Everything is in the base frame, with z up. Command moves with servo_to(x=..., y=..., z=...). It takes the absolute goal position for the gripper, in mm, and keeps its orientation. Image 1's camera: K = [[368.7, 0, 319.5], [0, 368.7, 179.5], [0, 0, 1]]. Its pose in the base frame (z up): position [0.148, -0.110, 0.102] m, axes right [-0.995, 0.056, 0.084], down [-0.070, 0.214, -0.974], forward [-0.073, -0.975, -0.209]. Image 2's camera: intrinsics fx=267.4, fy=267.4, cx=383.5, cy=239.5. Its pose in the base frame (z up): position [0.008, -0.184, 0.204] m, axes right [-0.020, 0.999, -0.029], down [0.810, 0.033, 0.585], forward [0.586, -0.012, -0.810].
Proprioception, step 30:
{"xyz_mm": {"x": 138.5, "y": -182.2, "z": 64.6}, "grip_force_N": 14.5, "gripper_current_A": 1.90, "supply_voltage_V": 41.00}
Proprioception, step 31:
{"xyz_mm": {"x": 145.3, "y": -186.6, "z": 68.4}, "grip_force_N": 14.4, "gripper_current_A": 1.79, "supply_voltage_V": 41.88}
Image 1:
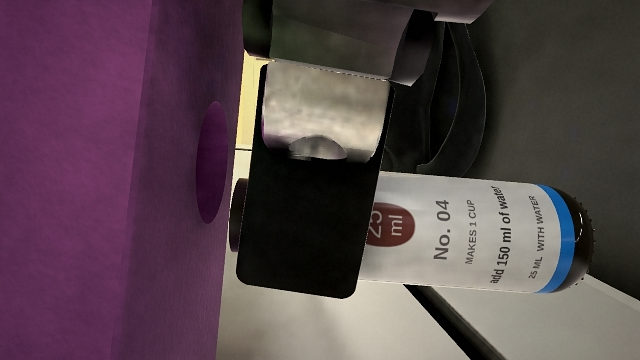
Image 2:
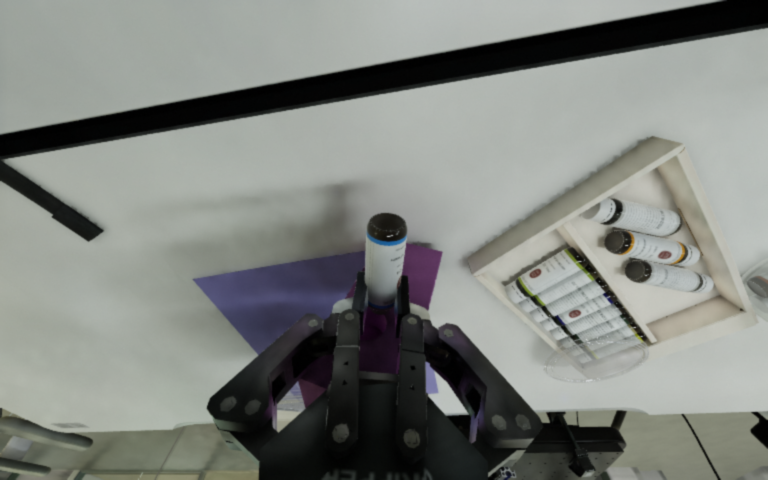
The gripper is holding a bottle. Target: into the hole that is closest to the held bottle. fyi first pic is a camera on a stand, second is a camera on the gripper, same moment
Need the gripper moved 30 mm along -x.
servo_to(x=115.3, y=-186.6, z=68.4)
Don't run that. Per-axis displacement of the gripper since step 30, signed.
{"x": 6.8, "y": -4.4, "z": 3.8}
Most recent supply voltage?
41.88 V
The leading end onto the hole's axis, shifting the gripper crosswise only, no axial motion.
servo_to(x=145.0, y=-195.8, z=77.6)
